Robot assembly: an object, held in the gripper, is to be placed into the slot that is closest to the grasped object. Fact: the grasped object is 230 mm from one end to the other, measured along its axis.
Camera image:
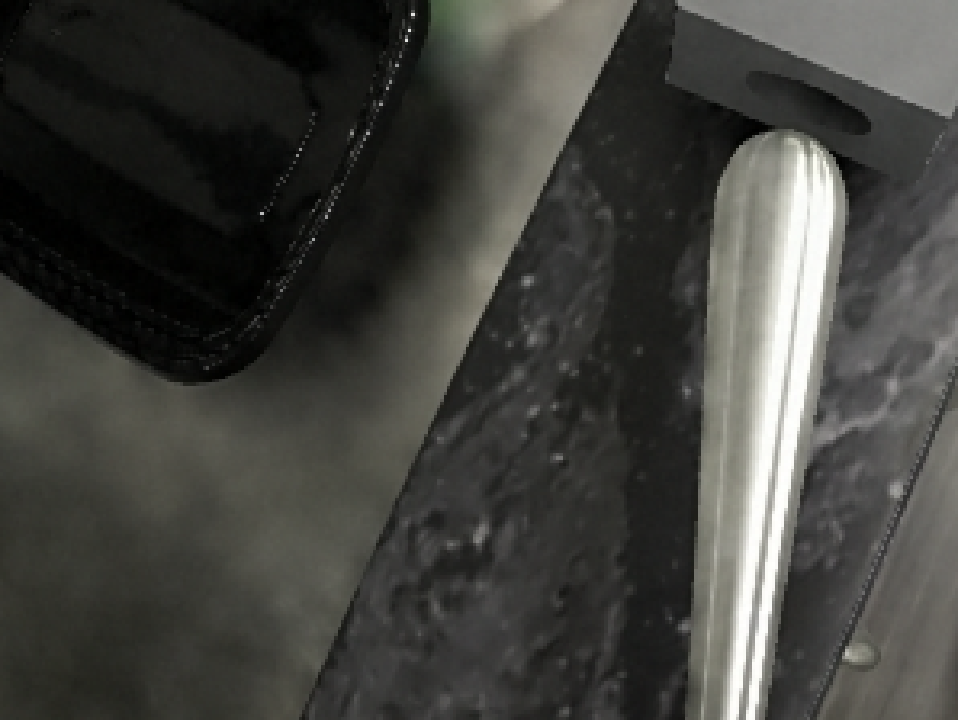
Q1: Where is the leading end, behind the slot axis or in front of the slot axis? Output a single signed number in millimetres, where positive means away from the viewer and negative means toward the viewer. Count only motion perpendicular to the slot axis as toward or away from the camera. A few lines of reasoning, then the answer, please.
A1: Leading end at [789, 130], slot at [808, 103]
Gap along the axis ≈ 7.5 mm
Pushed straight in, it lands at [806, 94]
Its miss has a component of 7.1 px toward the viewer
Scale that way ≈ 3.38 px/mm
Offset = 7.1 / 3.38 = 2.1 mm
=> -2.1
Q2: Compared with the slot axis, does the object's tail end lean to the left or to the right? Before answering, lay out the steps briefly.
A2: Leading end at [789, 130]
50 mm back along its center line: [756, 442]
If it were straight, that would be at [660, 406]
The difference has a component of 103.2 px to the right
At about 7.12 px/mm, that's 103.2 / 7.12 = 14.5 mm
Its tail end leans asin(14.5 / 50) = 17° that way, so its leading end points to the left
=> right
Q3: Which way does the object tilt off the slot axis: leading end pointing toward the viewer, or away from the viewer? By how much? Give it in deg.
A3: toward, 5 degrees
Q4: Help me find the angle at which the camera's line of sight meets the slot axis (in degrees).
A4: 57 degrees
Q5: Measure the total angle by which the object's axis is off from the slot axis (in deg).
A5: 18 degrees
